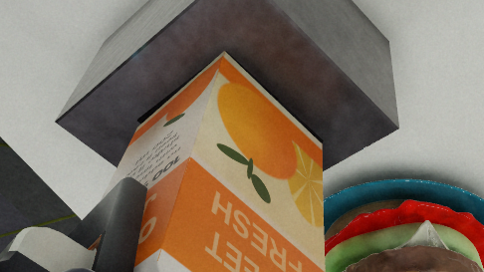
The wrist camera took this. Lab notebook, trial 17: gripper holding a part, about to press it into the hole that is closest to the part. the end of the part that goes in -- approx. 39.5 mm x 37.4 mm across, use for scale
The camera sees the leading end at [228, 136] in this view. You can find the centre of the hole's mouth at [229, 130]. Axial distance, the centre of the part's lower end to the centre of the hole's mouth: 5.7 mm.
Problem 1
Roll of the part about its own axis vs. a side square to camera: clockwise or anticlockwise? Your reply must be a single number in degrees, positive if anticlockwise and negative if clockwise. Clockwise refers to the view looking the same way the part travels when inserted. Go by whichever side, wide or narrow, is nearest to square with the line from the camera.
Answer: -33

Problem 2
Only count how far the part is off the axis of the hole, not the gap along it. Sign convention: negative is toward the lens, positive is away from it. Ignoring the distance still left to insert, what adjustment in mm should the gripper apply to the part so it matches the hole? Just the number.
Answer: 3.1

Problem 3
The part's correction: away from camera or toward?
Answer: Away from the camera.

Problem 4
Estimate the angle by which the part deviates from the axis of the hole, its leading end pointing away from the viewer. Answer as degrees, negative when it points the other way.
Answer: 8

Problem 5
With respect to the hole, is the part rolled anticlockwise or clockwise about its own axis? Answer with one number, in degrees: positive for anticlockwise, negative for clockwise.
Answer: 1

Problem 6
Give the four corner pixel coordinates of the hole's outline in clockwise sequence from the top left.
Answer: [135, 120], [225, 50], [324, 141], [232, 196]

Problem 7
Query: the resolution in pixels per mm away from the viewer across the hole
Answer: 2.5

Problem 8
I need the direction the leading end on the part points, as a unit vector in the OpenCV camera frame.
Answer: [0.09, -0.48, 0.87]

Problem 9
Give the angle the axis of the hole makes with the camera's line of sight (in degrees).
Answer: 42 degrees

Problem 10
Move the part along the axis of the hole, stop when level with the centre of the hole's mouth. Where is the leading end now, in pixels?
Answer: [231, 123]
